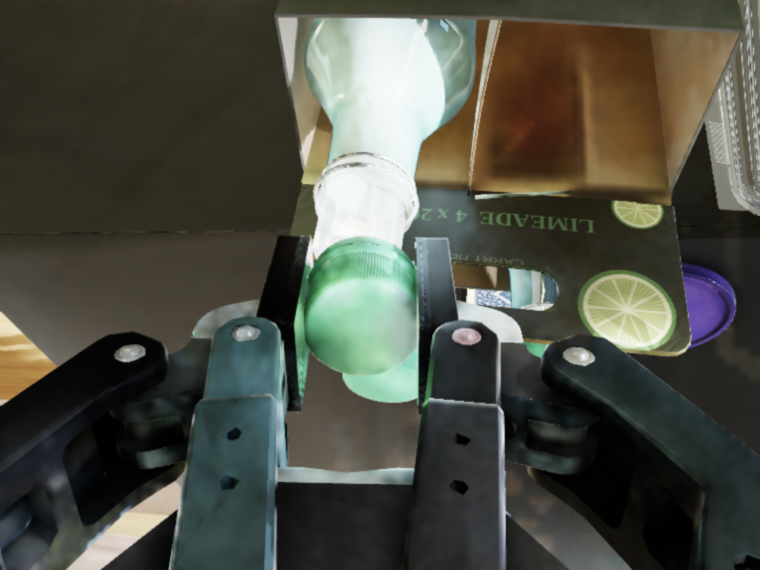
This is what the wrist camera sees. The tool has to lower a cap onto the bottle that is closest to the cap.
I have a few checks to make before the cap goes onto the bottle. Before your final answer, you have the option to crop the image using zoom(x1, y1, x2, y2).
zoom(250, 140, 480, 370)
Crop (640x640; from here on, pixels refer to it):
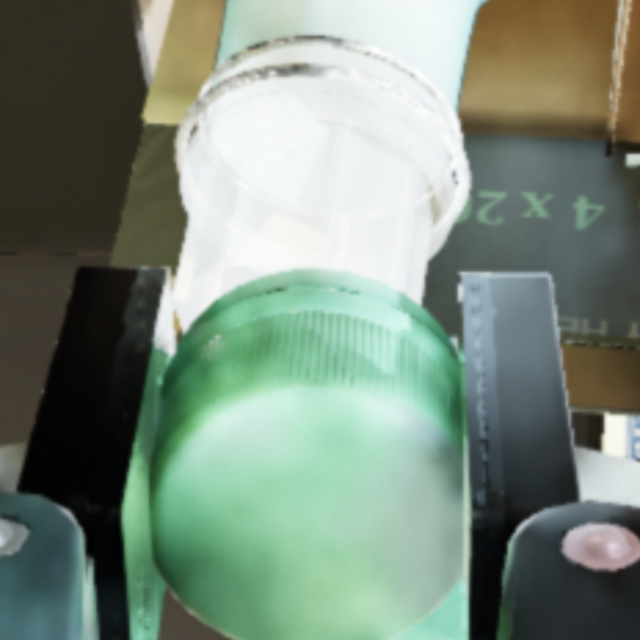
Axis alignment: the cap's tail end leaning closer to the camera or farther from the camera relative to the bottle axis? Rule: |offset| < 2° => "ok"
Closer
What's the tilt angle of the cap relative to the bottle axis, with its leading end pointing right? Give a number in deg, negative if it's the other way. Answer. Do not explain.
-3
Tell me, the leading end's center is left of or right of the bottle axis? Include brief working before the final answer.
Leading end at [316, 400], bottle at [294, 329]
Gap along the axis ≈ 6.6 mm
Pushed straight on, it lands at [327, 336]
Its miss has a component of 33.9 px right
Scale that way ≈ 11.94 px/mm
Offset = 33.9 / 11.94 = 2.8 mm
Final answer: Right
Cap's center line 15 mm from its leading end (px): [309, 502]
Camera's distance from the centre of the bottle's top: 17.5 cm
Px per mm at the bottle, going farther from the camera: 7.0
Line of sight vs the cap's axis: 31°
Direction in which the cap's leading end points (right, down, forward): [0.02, -0.52, 0.86]
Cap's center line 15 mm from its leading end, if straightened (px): [291, 556]
